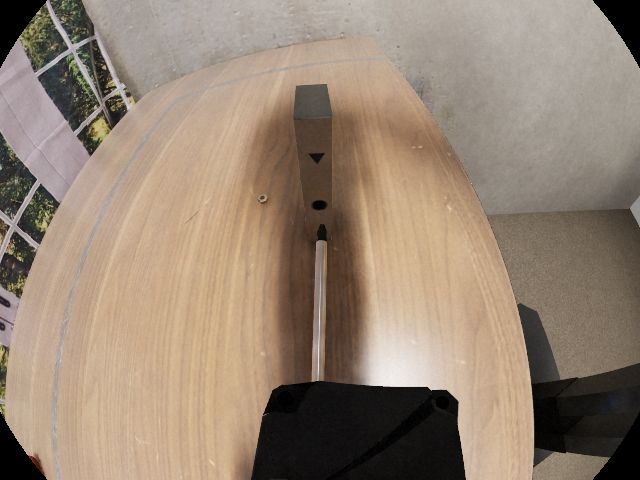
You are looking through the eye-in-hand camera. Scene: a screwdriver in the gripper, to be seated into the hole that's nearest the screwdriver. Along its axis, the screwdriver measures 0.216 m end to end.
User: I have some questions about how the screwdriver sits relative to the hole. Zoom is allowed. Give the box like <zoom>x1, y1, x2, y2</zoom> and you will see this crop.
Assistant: <zoom>270, 180, 370, 280</zoom>
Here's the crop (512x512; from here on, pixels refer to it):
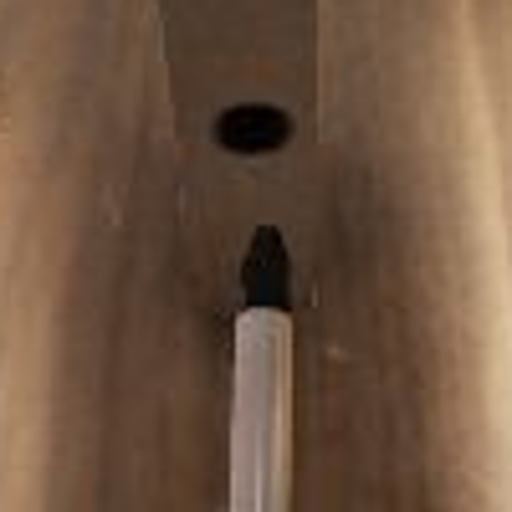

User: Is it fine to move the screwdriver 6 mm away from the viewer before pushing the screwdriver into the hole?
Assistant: No. Swing the screwdriver's rear end 4° to the right and 8° toward the viewer, pivoting on its leading end. Then make that move, and guide it straight in.

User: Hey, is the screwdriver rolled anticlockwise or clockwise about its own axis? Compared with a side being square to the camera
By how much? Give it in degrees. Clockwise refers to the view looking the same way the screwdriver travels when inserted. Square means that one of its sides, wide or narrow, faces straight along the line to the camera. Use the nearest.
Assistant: Unclear from this view: somewhere between 33° clockwise and 5° anticlockwise. A closer look or another angle would help.

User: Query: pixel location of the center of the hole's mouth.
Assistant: x=252, y=129

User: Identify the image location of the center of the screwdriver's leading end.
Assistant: x=266, y=229

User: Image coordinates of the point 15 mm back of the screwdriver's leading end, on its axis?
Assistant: x=263, y=354

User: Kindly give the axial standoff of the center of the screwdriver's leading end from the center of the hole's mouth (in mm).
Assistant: 20 mm

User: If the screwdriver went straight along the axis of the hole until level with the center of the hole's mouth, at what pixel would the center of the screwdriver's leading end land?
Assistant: x=258, y=96

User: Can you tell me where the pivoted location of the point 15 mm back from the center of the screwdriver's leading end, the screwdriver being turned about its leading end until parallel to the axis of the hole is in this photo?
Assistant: x=273, y=345
